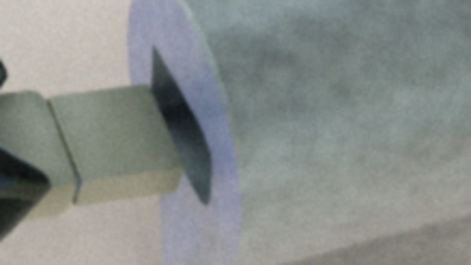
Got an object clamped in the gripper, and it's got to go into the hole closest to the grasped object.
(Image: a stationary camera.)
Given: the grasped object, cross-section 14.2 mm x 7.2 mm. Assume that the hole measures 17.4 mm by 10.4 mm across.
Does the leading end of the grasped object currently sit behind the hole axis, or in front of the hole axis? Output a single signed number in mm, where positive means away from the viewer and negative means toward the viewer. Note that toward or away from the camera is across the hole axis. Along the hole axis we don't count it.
-0.8
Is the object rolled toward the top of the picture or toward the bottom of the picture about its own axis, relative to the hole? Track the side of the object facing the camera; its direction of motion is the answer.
Down
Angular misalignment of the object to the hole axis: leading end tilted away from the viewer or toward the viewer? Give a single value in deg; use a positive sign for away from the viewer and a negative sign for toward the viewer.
6
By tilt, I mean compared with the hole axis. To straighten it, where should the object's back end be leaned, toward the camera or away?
It should be leaned away from the camera.
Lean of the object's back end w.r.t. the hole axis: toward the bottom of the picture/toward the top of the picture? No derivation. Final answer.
Up
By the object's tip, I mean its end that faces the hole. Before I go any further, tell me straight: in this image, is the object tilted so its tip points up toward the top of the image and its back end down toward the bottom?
No
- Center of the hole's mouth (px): (180, 128)
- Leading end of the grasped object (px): (163, 136)
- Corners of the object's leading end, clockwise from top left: (149, 81), (187, 166), (177, 193), (140, 108)
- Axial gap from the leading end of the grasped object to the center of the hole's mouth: 2.3 mm
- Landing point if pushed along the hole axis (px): (183, 131)
